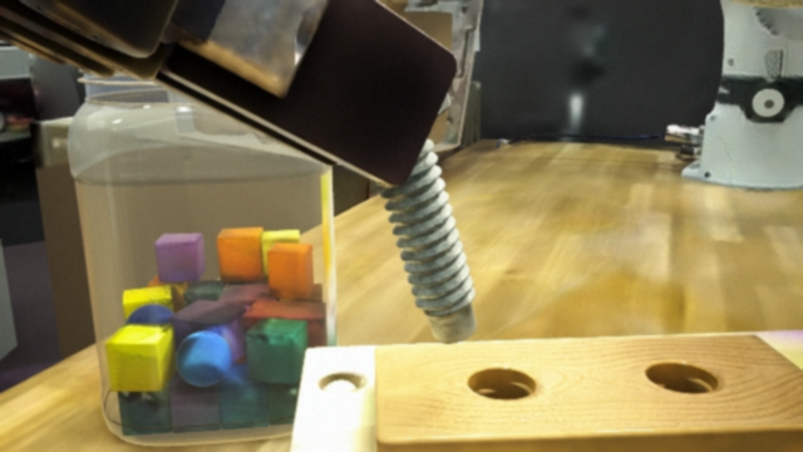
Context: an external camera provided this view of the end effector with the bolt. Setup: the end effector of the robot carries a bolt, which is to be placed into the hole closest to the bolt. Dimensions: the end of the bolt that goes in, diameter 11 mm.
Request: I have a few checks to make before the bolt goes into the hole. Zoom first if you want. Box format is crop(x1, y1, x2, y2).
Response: crop(290, 22, 720, 452)
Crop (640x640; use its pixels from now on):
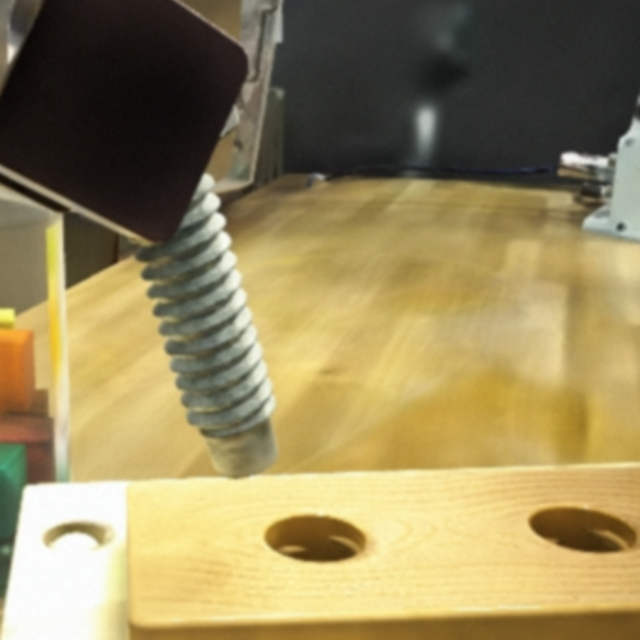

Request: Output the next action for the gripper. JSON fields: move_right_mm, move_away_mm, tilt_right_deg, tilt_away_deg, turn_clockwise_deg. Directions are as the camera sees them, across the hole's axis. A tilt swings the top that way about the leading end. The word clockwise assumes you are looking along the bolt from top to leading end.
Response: {"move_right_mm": 8.9, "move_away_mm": 5.2, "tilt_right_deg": 15, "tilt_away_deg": 7, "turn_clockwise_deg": 0}

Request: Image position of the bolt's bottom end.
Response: x=247, y=462

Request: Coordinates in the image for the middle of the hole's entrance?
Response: x=315, y=536

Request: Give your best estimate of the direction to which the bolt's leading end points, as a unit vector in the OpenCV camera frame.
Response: [0.28, 0.90, 0.33]

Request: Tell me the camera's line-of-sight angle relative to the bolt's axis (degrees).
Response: 61.0

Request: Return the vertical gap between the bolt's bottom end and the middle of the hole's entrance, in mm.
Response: 12.5

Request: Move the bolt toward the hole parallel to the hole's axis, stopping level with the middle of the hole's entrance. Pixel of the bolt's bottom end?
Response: x=246, y=552

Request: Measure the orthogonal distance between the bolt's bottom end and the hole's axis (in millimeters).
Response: 10.3
